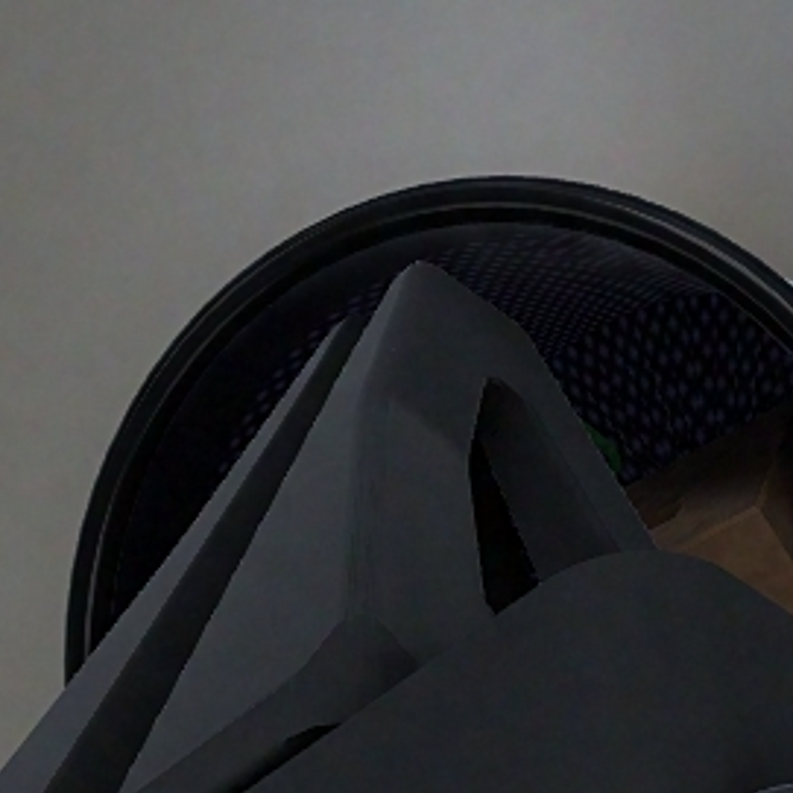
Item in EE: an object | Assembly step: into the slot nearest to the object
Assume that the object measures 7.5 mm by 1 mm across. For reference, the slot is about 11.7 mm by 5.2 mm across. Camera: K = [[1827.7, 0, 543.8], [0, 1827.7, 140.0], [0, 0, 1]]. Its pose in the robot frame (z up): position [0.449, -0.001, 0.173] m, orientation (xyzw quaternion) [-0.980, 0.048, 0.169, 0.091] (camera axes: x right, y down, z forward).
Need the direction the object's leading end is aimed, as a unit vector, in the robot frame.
[0.47, -0.59, -0.66]
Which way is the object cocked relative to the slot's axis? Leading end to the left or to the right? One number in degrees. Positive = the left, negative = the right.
-15.7
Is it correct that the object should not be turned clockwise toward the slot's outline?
Yes
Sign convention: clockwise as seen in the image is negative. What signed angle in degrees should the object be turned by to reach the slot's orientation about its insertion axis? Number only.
11.0
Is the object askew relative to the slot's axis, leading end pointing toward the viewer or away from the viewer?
Away
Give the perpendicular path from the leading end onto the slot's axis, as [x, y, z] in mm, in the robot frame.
[-2.0, 0.5, -3.4]
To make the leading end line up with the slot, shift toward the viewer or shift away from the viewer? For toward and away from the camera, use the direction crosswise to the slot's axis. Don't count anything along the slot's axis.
Away
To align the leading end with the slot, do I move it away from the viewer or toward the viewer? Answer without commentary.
Away
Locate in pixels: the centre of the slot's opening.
(635, 530)
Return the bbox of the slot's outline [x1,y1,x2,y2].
[582, 495, 687, 565]
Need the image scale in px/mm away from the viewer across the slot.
2.4
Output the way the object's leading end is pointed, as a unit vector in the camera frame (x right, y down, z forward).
[0.70, 0.63, 0.34]
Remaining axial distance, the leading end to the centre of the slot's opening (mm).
6.5 mm
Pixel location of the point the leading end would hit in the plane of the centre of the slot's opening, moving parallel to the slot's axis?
(644, 535)
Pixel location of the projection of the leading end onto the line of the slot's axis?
(600, 476)
